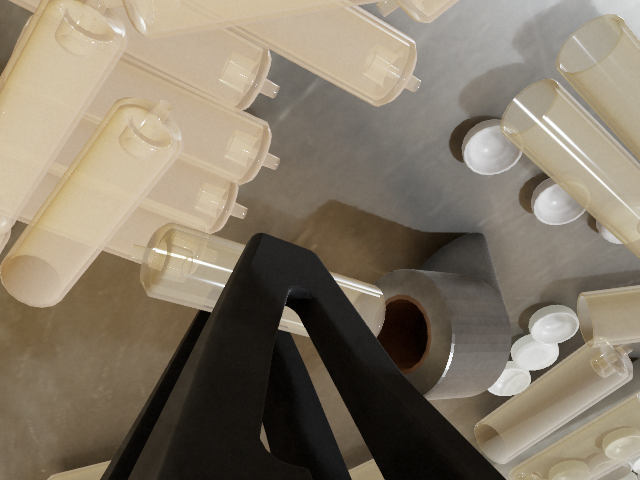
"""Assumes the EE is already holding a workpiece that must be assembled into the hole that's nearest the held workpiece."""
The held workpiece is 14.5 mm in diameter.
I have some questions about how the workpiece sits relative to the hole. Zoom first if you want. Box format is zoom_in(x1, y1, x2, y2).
zoom_in(140, 130, 480, 470)
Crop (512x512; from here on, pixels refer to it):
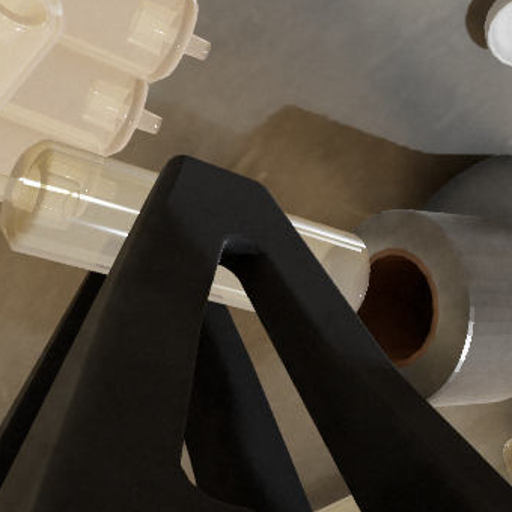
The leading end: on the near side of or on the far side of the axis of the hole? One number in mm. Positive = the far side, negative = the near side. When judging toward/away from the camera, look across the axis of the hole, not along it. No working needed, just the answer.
7.1
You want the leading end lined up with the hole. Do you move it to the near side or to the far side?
near side
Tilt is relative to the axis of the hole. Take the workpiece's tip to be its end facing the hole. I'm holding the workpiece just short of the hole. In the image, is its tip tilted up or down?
Down
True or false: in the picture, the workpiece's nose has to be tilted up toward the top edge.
True
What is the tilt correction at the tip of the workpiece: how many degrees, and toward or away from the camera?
9.3° away from the camera
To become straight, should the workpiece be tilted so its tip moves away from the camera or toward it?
It should be tilted so its tip moves away from the camera.
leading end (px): (340, 282)
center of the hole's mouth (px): (392, 307)
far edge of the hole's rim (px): (354, 306)
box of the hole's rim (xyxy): [354, 254, 432, 362]
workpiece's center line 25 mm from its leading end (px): (192, 240)
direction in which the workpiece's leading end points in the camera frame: [0.83, 0.28, 0.49]
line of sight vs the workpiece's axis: 55.4°
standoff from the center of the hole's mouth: 3.3 mm
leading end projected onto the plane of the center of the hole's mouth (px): (356, 282)
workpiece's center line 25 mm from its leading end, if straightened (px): (204, 278)
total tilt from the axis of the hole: 14.8°
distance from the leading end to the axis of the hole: 7.9 mm
